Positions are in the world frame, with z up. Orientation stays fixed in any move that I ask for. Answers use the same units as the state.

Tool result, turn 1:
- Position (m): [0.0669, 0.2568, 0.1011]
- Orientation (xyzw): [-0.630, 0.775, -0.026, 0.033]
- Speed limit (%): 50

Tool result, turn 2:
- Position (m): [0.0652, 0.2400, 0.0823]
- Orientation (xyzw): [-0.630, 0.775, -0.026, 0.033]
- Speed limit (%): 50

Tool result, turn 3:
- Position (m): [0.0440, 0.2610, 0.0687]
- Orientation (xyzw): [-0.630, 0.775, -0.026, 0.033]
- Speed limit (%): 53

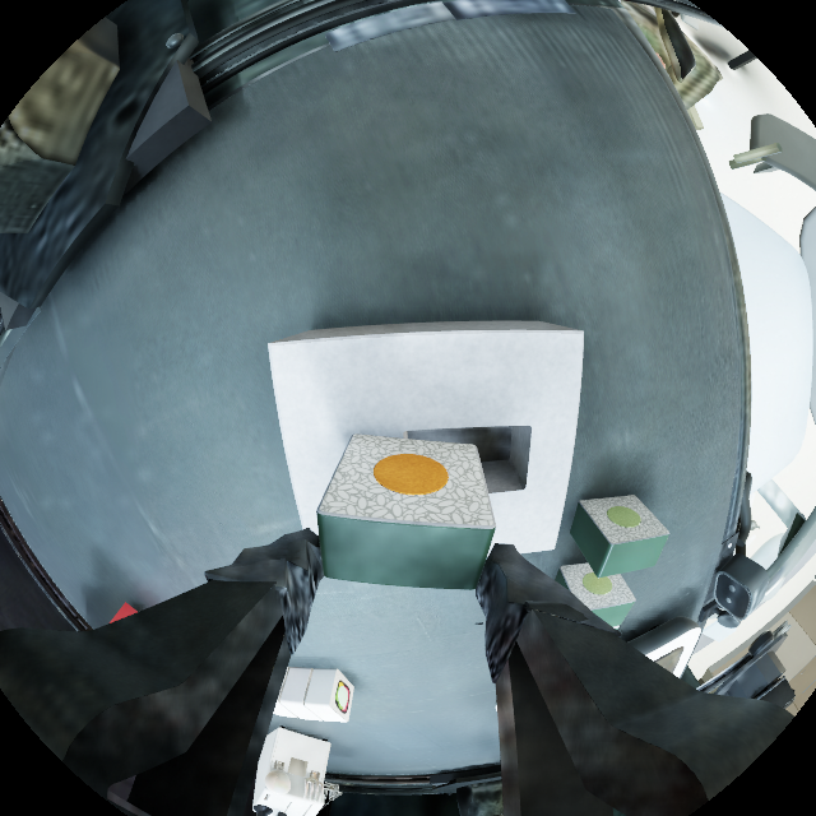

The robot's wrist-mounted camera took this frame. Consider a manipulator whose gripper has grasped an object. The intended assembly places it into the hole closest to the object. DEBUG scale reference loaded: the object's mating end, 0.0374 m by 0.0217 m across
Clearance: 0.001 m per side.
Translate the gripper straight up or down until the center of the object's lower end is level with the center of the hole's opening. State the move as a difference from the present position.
[0.0000, 0.0000, -0.0011]
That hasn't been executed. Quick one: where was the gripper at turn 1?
[0.0669, 0.2568, 0.1011]
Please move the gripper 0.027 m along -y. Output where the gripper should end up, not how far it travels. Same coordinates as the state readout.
[0.0440, 0.2340, 0.0687]
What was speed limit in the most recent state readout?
53%
